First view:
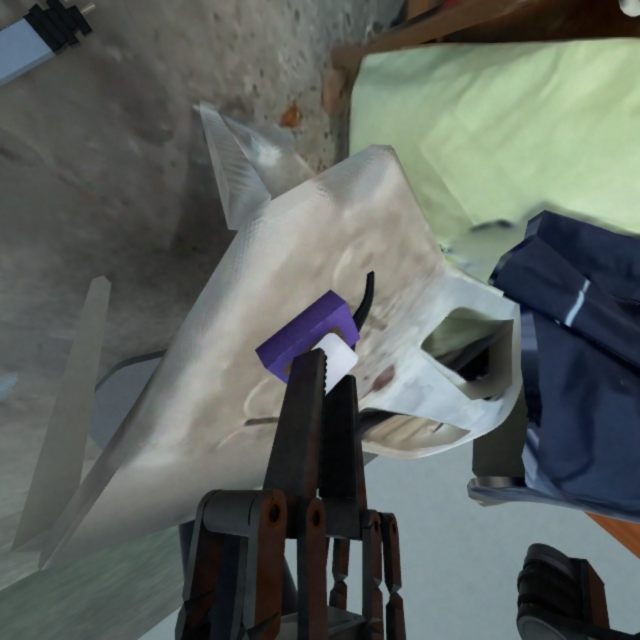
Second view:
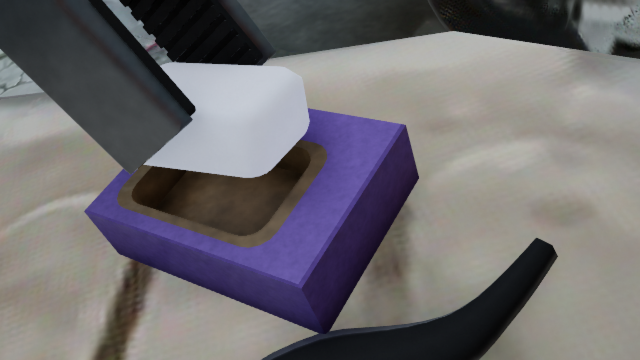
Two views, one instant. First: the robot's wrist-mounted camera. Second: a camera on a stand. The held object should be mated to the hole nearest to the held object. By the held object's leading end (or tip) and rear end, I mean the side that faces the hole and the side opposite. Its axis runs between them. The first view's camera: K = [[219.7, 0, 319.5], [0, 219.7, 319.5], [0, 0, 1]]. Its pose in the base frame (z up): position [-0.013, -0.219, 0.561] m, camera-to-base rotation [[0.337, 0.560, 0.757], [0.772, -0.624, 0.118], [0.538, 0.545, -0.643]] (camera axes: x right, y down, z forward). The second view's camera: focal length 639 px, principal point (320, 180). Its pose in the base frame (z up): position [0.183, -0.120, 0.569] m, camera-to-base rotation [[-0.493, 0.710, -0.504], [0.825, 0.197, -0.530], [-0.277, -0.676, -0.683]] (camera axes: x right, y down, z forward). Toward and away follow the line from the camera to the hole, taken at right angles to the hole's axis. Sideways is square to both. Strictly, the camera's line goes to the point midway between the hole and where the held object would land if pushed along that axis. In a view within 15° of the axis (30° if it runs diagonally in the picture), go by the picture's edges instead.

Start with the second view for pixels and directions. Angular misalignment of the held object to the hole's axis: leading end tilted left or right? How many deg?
Left, 13°

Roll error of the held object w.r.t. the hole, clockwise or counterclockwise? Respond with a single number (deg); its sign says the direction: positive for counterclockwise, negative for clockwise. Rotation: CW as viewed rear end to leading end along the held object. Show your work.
Across its leading end, its midline runs from (151, 139) to (290, 154)
Matched to the hole, that would run from (159, 134) to (283, 161)
So it's rolled about 9° counterclockwise
Final answer: +9

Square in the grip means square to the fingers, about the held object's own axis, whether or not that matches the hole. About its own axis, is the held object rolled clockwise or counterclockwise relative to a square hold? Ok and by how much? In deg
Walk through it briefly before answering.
Across its leading end, its midline runs from (151, 139) to (290, 154)
Square in the fingers, that would run from (150, 140) to (291, 153)
So it's rolled about 1° clockwise
Final answer: Clockwise, 1°

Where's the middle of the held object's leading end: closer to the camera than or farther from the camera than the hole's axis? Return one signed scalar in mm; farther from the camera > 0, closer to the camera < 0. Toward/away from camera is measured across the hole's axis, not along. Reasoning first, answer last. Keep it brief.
The second view: leading end at (217, 146), hole at (218, 175)
The first view: leading end at (319, 360), hole at (317, 356)
Let g be the gap along the axis, d the offset away from the second view's camera, and s the offset to the right in the second view
s ≈ 3.0 mm
In the second view it looks 6.0 mm out along the axis: 0.78 g + 0.63 d - 0.01 s = 6.0
In the first view it looks 2.8 mm out along the axis: 0.84 g - 0.31 d - 0.46 s = 2.8
Solving: g = 5.8 mm, d = 2.3 mm
Final answer: +2.3

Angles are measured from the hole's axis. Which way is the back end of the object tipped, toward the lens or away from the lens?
Away from the lens

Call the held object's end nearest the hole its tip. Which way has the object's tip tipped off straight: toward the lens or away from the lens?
Toward the lens, by 10°.

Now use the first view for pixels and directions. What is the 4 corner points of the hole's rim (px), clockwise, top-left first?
(286, 368), (334, 328), (344, 347), (302, 382)

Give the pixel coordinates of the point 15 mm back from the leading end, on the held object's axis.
(330, 373)

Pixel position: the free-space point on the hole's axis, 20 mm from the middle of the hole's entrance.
(333, 376)

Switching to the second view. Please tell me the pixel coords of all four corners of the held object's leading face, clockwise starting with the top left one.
(117, 165), (181, 116), (315, 128), (263, 184)

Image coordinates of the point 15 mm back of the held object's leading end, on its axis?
(201, 86)

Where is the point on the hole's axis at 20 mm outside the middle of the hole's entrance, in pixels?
(182, 111)

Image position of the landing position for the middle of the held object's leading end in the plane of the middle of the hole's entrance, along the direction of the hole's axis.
(226, 164)

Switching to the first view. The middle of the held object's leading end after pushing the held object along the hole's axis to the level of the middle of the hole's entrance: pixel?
(315, 354)
